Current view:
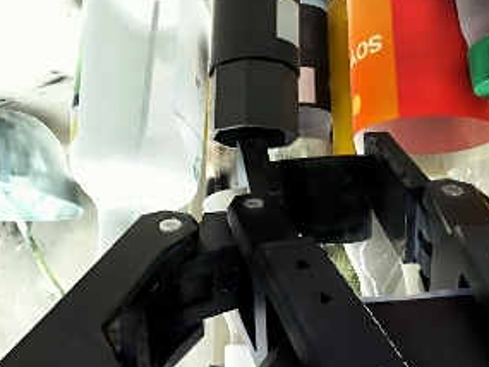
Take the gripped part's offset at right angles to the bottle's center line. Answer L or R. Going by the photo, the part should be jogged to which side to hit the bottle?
L
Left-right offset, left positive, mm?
-17.6 mm
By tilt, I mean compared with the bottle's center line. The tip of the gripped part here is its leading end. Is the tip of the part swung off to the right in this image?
No.
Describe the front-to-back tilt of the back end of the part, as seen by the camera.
Leaning away from the camera
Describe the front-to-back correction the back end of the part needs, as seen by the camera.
Leaning toward the camera
